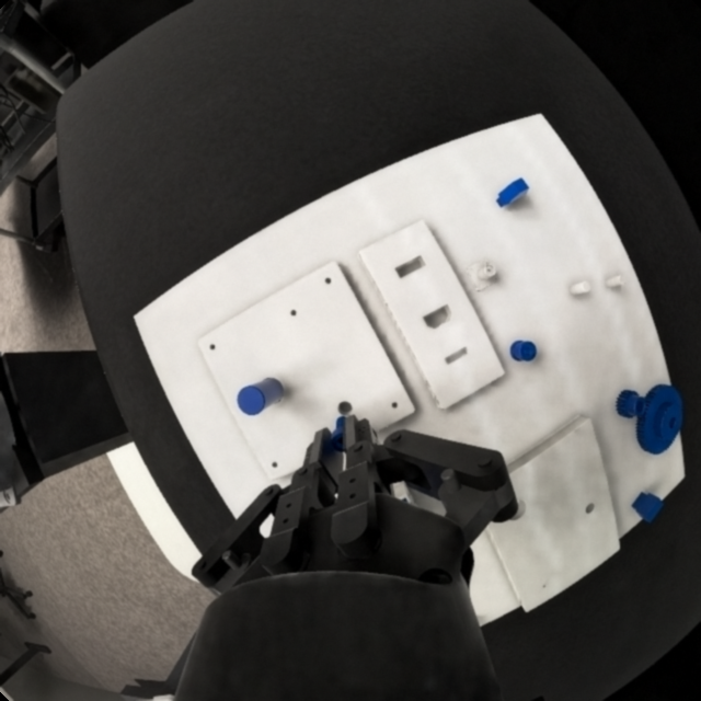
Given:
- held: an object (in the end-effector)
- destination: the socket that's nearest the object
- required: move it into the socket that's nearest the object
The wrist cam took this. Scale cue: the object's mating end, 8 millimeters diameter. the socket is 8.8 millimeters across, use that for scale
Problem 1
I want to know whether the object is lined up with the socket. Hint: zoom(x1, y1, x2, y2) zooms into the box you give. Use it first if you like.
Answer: zoom(290, 380, 400, 490)
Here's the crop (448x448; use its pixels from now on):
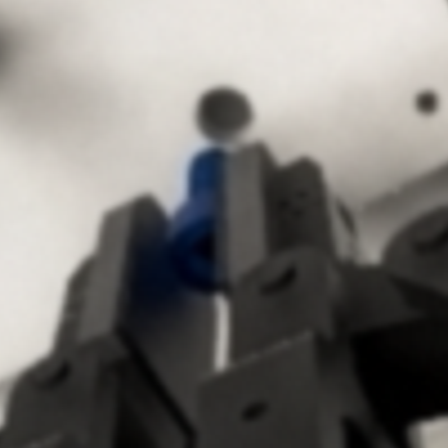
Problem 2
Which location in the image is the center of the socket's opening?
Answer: (224, 115)
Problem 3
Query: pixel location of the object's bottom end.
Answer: (214, 169)
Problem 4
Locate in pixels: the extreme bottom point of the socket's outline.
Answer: (224, 143)
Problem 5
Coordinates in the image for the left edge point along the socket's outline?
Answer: (195, 115)
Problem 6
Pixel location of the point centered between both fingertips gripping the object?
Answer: (216, 252)
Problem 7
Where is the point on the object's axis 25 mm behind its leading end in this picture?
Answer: (214, 245)
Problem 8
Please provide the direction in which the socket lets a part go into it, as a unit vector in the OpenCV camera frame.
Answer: [0.04, -0.02, 1.00]
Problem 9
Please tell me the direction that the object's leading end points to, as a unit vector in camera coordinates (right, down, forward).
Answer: [-0.02, -0.23, 0.97]
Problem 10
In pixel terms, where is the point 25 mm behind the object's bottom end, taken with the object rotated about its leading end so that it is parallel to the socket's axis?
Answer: (202, 210)
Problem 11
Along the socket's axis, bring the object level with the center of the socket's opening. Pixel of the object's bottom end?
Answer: (216, 164)
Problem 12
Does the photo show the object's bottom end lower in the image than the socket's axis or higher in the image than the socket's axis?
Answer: Lower
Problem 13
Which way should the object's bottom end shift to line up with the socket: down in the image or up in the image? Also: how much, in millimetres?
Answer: Up, 7.9 mm
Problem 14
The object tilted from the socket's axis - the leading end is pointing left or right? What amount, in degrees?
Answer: Left, 3 degrees
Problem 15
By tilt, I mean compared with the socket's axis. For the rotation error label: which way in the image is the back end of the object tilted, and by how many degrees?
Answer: Right, 3°
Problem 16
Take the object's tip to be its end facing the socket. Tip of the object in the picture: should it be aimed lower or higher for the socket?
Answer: lower
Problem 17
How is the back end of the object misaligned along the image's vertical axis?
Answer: Tilted down
